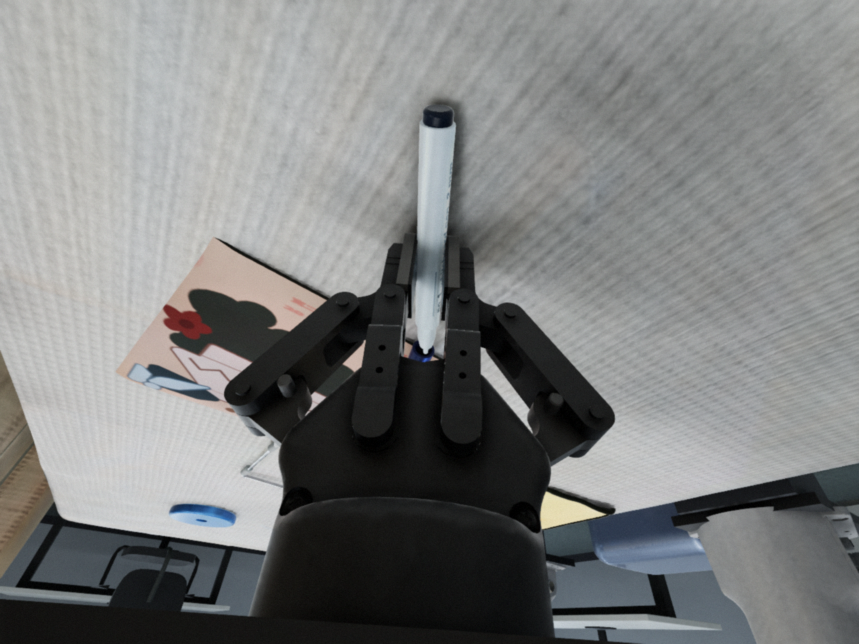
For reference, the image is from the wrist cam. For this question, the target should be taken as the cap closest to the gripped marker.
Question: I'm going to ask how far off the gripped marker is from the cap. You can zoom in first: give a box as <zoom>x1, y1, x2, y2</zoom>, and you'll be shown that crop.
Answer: <zoom>390, 300, 490, 400</zoom>
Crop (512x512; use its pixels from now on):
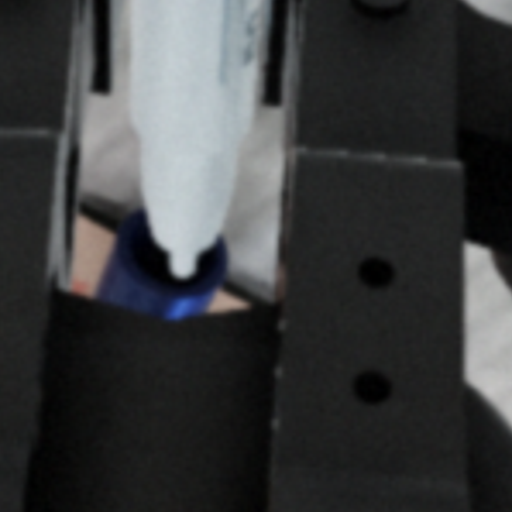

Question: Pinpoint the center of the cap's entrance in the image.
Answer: [173, 249]

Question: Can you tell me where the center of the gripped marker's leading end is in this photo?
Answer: [183, 268]

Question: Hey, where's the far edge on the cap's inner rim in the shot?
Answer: [188, 217]

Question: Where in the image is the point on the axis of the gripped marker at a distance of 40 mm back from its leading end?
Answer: [195, 24]

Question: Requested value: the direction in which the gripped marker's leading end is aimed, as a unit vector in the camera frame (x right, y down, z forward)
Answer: [-0.04, 0.71, 0.71]

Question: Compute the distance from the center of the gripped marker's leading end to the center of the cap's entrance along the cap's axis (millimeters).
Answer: 7 mm

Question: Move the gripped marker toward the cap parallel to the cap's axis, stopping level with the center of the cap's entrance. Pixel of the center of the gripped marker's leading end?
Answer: [167, 302]

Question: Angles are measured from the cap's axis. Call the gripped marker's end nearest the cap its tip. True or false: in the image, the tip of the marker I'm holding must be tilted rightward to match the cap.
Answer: False

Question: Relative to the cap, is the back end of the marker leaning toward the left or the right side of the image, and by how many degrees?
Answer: Toward the left side, 14 degrees

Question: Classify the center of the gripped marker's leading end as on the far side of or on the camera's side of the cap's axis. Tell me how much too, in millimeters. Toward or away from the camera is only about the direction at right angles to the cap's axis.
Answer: camera's side, 8 mm

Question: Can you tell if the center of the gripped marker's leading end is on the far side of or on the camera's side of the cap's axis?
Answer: camera's side

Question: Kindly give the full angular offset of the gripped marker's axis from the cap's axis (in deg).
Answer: 14°
